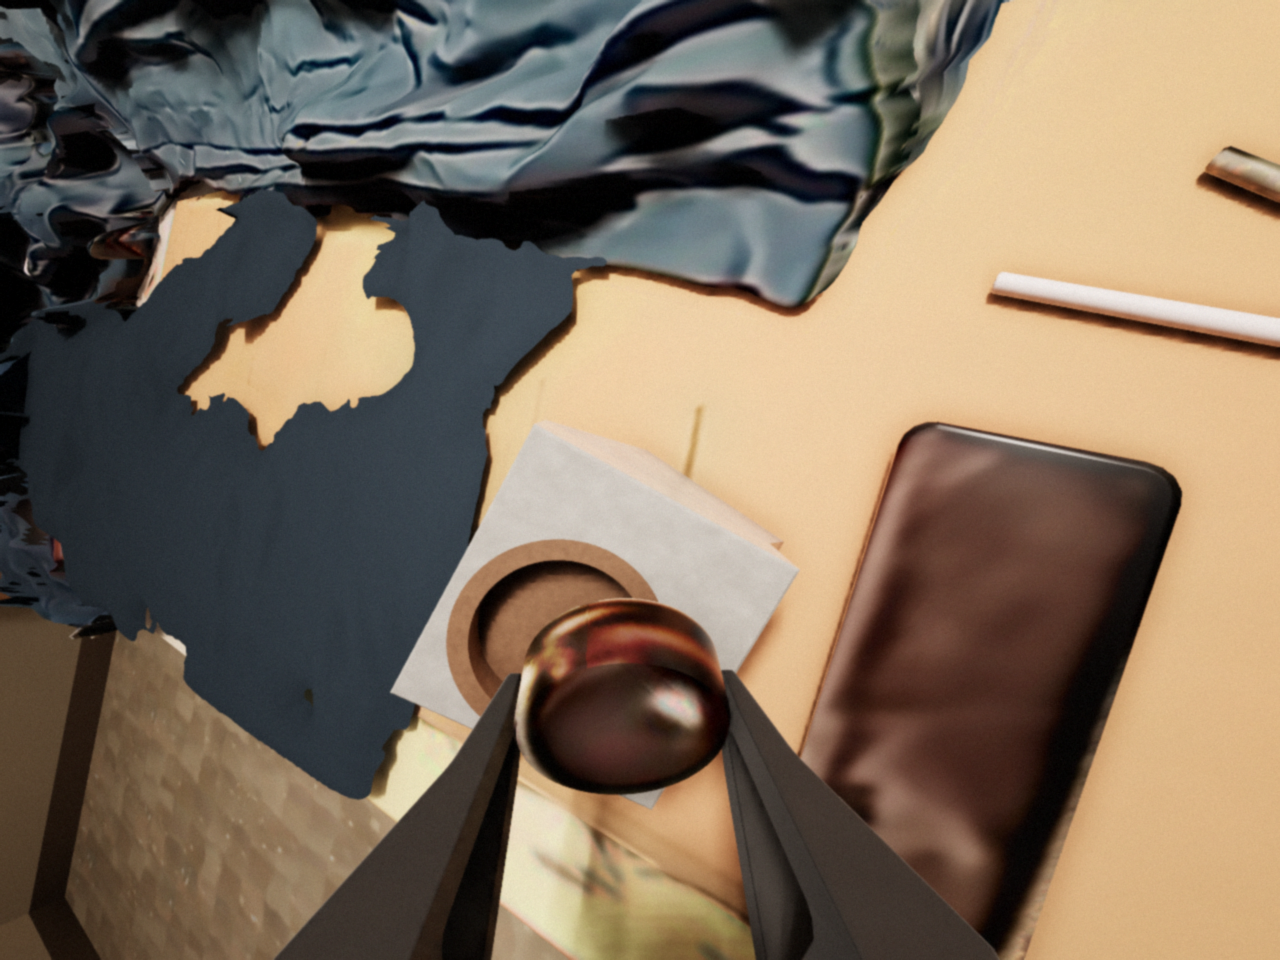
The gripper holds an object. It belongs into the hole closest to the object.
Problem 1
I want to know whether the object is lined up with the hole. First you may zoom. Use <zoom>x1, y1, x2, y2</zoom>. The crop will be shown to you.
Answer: <zoom>280, 370, 820, 910</zoom>
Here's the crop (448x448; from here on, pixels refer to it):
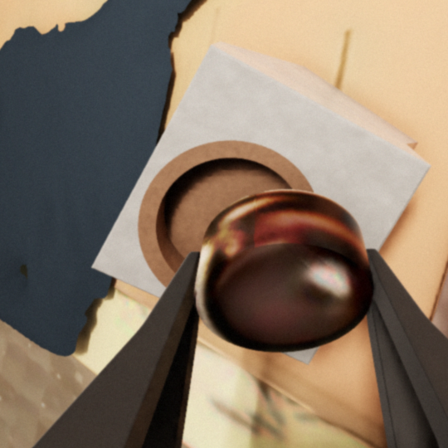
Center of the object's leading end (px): (283, 247)
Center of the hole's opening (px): (230, 228)
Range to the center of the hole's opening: 16.6 cm
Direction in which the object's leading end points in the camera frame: [-0.05, -0.50, 0.87]
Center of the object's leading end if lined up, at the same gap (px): (226, 251)
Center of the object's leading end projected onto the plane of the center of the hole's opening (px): (282, 225)
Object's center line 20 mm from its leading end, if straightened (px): (285, 283)

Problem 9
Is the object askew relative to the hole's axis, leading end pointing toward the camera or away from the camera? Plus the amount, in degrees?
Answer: Toward, 21.0°

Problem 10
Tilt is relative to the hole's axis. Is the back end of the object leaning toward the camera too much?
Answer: No

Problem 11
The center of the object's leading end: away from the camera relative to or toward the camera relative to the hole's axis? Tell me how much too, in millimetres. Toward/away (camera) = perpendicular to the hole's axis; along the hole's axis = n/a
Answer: Toward, 1.9 mm

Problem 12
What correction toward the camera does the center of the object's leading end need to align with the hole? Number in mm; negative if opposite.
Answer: -1.9
